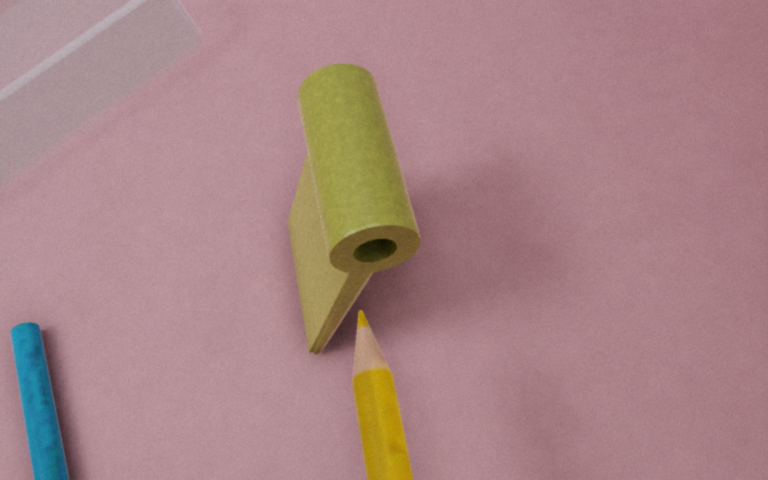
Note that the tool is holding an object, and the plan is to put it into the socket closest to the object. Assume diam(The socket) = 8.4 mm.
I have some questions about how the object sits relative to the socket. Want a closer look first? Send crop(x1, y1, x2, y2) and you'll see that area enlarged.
crop(240, 230, 490, 480)
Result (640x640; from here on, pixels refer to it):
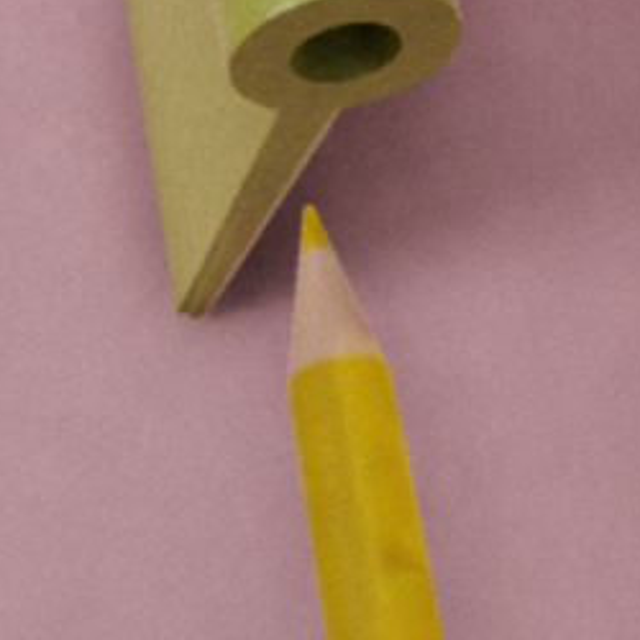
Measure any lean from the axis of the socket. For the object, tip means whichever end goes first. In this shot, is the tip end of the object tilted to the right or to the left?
It's tilted to the right.
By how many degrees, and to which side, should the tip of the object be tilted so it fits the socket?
2° to the left
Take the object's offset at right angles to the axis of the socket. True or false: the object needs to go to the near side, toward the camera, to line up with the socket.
True
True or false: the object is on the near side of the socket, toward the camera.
False
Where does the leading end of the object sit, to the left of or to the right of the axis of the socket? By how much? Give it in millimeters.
left, 5.1 mm
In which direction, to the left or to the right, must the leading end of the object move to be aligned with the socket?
right
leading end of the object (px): (308, 207)
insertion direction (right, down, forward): [-0.21, -0.84, 0.49]
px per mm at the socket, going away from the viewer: 6.6
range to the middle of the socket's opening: 11.4 cm
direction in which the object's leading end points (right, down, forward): [-0.18, -0.82, 0.54]
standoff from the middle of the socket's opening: 8.6 mm
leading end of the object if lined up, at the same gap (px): (371, 157)
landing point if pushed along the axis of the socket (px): (286, 105)
